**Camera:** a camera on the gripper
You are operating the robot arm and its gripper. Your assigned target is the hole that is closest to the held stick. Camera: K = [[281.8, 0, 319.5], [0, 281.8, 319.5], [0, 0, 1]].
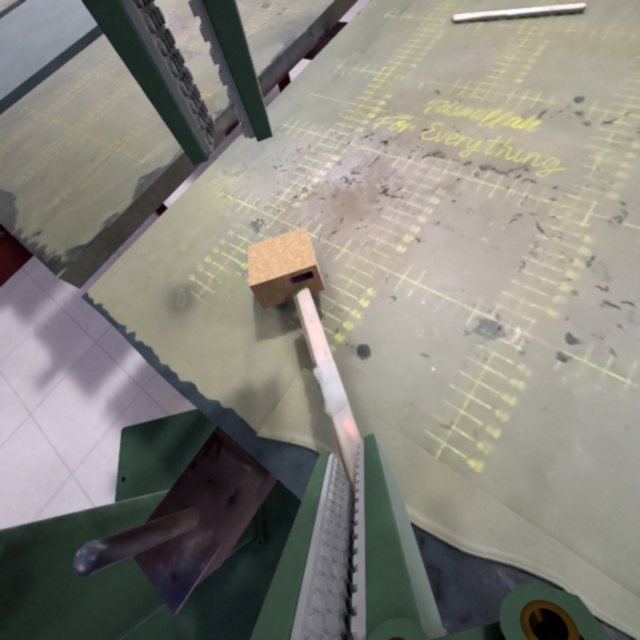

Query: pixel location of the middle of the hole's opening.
(301, 277)
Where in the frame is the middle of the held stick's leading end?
(300, 289)
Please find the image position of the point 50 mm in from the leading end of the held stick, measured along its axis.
(321, 357)
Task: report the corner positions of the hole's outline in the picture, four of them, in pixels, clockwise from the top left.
(290, 278), (311, 271), (313, 277), (292, 283)
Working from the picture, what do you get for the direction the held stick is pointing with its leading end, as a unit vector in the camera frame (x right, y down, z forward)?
[-0.27, -0.77, 0.58]
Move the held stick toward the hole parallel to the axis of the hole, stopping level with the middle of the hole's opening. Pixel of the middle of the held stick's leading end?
(299, 284)
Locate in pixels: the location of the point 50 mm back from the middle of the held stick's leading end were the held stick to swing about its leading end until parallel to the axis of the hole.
(313, 356)
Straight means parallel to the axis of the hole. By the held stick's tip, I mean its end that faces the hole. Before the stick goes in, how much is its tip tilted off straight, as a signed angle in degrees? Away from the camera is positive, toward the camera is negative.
-4.3°
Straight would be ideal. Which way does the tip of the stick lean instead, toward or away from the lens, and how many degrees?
Toward the lens, 4.3°
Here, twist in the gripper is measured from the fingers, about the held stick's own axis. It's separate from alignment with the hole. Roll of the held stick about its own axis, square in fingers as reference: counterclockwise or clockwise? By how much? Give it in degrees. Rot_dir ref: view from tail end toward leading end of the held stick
Counterclockwise, 5.1°
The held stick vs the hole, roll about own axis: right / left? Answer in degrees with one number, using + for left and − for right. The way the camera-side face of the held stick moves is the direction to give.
14.0
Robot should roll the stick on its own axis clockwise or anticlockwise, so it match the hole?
clockwise
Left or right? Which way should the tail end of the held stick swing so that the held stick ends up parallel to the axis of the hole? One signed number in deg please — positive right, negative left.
-4.9
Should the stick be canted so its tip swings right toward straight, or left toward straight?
Right
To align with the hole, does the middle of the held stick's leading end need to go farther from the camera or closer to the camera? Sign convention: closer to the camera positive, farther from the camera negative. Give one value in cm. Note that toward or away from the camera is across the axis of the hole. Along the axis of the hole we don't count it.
0.49
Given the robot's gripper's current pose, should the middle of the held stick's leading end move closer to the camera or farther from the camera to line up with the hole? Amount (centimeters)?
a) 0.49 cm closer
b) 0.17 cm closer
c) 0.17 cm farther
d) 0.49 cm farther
a
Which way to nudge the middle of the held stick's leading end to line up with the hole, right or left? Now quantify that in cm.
Right, 0.26 cm
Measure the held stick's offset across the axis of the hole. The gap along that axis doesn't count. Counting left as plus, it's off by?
2.6 mm
